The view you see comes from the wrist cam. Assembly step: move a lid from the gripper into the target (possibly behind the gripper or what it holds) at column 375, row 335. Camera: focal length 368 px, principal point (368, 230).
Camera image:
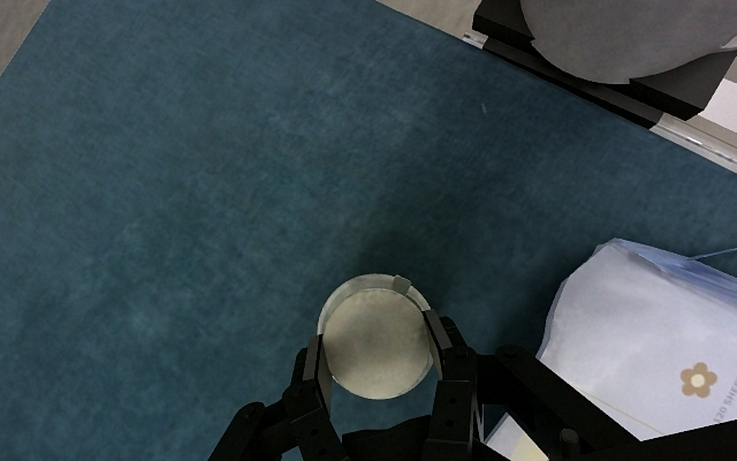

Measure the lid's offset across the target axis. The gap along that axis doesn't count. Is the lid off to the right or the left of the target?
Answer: It's off to the right.
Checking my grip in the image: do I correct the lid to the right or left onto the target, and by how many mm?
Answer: Left, 3.2 mm
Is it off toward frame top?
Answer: Yes
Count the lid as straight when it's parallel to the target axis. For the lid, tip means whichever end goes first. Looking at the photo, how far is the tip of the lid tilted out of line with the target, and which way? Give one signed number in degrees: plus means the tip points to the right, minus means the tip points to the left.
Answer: -9.6°
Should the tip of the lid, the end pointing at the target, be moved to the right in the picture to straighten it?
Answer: Yes
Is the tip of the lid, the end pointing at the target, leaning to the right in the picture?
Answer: No
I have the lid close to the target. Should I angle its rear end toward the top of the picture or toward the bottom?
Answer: Top
